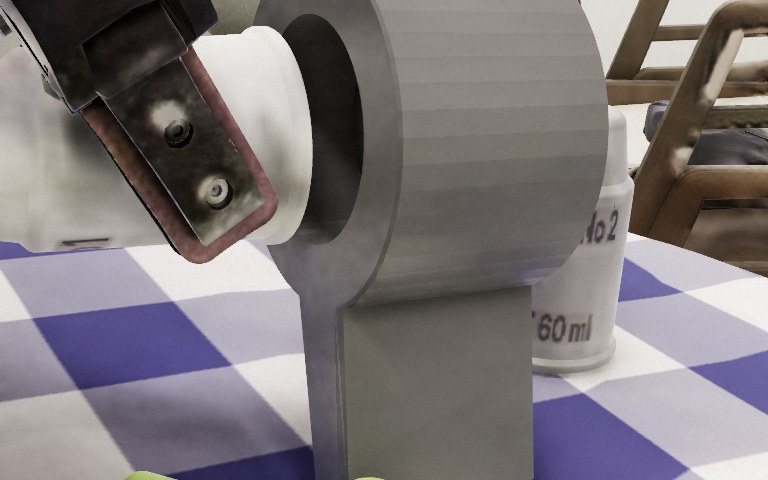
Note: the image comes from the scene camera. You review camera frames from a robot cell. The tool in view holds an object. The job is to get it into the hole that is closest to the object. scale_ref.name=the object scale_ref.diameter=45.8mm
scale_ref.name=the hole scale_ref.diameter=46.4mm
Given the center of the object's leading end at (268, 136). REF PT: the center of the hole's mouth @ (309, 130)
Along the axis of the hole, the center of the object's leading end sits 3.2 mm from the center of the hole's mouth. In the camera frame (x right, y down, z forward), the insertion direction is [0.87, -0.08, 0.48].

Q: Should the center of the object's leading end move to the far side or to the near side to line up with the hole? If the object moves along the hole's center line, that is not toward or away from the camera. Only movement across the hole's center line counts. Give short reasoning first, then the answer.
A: Leading end at (268, 136), hole at (309, 130)
Gap along the axis ≈ 3.2 mm
Pushed straight in, it lands at (282, 135)
Its miss has a component of 27.4 px to the far side
Scale that way ≈ 2.01 px/mm
Offset = 27.4 / 2.01 = 13.6 mm
Answer: near side
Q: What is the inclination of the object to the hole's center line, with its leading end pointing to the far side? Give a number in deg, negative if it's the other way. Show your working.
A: Leading end at (268, 136)
50 mm back along its center line: (24, 151)
If it were straight, that would be at (25, 146)
The difference has a component of 1.3 px to the far side
At about 1.07 px/mm, that's 1.3 / 1.07 = 1.2 mm
Its tail end leans asin(1.2 / 50) = 1° that way, so its leading end points to the near side
Answer: -1
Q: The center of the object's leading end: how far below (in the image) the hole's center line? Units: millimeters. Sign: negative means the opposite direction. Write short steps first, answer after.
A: Leading end at (268, 136), hole at (309, 130)
Gap along the axis ≈ 3.2 mm
Pushed straight in, it lands at (282, 135)
Its miss has a component of 3.8 px toward the bottom of the picture
Scale that way ≈ 4.85 px/mm
Offset = 3.8 / 4.85 = 0.8 mm
Answer: 0.8
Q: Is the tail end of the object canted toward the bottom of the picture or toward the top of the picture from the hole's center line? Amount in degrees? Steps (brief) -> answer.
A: Leading end at (268, 136)
50 mm back along its center line: (24, 151)
If it were straight, that would be at (25, 146)
The difference has a component of 4.2 px toward the bottom of the picture
At about 5.28 px/mm, that's 4.2 / 5.28 = 0.8 mm
Its tail end leans asin(0.8 / 50) = 1° that way, so its leading end points toward the top of the picture
Answer: down, 1°
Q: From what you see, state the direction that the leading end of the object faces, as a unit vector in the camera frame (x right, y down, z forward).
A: [0.88, -0.10, 0.46]
